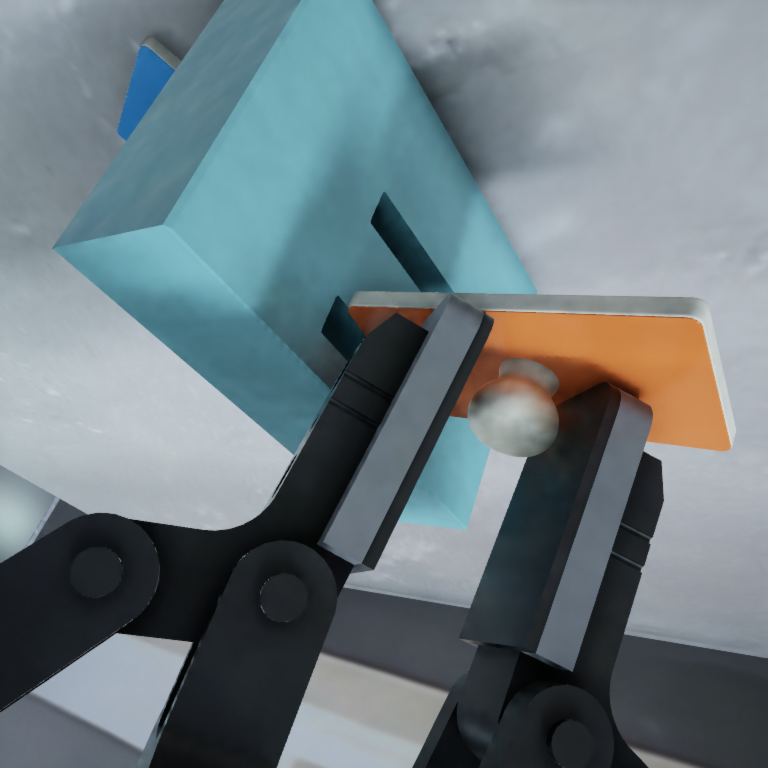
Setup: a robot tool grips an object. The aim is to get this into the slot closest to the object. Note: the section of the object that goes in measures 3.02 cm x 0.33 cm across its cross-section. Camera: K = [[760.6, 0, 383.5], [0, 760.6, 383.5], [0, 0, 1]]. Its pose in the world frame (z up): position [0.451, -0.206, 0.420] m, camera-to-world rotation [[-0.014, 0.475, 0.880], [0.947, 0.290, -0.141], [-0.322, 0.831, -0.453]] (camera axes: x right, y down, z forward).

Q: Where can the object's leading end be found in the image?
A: (389, 356)

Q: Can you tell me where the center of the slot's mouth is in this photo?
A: (382, 373)

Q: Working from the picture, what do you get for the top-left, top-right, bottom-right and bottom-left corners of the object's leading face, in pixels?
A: (351, 290), (427, 398), (421, 412), (343, 306)

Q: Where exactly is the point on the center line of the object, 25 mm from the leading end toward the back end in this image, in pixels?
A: (522, 366)

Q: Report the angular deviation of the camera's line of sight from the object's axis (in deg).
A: 54

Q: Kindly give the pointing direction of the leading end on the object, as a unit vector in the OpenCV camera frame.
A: [-0.81, -0.09, 0.58]

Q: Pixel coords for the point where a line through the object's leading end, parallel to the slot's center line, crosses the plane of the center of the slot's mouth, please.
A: (375, 356)

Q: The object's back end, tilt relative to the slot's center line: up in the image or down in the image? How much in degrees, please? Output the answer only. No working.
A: 6° down

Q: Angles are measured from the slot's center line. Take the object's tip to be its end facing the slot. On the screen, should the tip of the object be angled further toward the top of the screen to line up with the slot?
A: No

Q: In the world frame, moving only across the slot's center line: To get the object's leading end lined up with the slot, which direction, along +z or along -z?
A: +z

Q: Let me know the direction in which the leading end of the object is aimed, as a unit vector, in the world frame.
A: [0.48, -0.87, -0.08]

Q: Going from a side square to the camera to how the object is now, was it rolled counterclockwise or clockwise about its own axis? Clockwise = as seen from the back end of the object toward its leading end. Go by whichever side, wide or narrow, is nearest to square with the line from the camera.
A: Clockwise

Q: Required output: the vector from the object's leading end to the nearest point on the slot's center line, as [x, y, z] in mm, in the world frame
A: [2.9, 1.8, 1.2]

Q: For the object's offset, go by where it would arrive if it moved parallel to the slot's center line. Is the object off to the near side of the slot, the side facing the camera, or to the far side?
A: near

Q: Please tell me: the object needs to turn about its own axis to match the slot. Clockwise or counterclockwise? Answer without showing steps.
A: Counterclockwise

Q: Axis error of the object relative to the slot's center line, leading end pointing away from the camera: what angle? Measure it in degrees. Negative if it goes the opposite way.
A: 0
